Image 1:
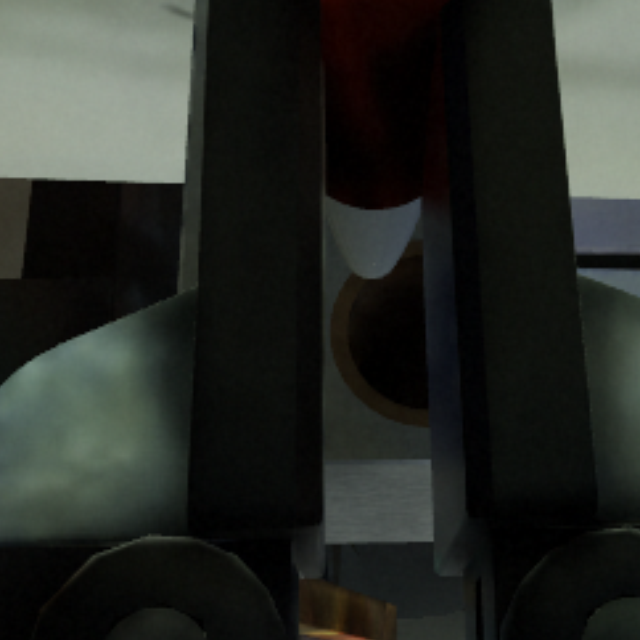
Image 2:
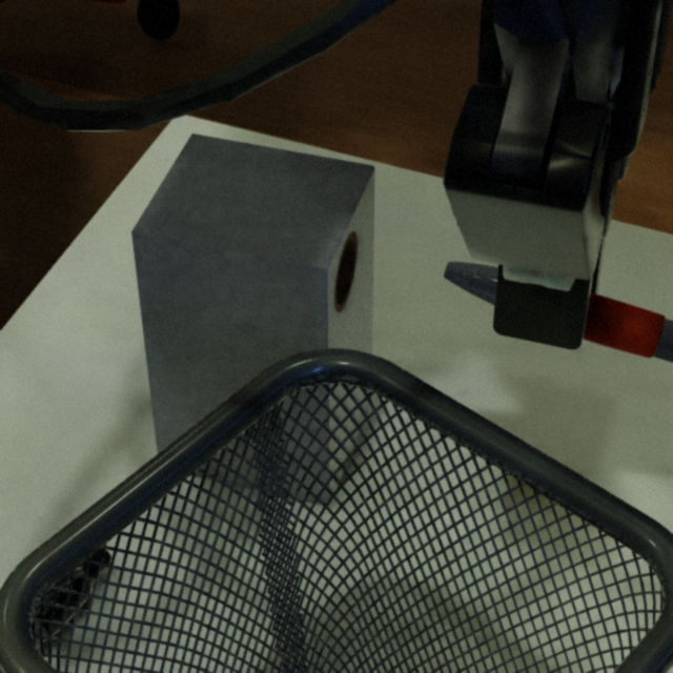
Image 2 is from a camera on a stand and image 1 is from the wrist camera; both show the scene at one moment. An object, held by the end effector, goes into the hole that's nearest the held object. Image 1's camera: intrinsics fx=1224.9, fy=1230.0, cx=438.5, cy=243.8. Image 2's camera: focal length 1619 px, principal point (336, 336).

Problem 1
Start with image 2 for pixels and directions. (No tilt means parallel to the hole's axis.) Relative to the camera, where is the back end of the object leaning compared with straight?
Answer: Away from the camera
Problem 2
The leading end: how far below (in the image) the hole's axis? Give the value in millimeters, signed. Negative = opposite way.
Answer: -5.3
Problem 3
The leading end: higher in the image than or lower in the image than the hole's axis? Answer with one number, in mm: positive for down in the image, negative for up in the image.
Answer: -5.3
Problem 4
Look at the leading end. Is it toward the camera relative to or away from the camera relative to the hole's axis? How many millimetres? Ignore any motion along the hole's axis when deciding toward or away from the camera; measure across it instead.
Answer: away, 3.7 mm
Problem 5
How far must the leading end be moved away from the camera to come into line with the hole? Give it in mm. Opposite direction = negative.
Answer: -3.7
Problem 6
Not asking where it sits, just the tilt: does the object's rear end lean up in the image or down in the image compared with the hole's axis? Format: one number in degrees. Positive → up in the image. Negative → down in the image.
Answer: -7
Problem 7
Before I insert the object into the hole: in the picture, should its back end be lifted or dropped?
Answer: Lifted
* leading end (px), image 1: (371, 259)
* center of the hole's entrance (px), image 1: (428, 330)
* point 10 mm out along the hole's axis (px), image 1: (433, 297)
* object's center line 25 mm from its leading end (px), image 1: (376, 72)
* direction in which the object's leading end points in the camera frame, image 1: [-0.06, 0.52, 0.85]
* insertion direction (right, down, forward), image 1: [-0.06, 0.38, 0.92]
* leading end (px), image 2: (445, 269)
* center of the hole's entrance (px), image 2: (346, 272)
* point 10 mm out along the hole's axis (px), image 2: (385, 279)
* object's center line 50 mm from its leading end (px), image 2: (641, 331)
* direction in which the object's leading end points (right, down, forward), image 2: [-0.95, -0.31, 0.11]
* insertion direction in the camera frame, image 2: [-0.96, -0.19, 0.21]
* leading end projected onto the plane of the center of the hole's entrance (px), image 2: (353, 251)
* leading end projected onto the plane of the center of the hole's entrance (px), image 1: (368, 345)
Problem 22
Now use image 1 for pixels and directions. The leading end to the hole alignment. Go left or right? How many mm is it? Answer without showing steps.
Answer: right, 6.1 mm
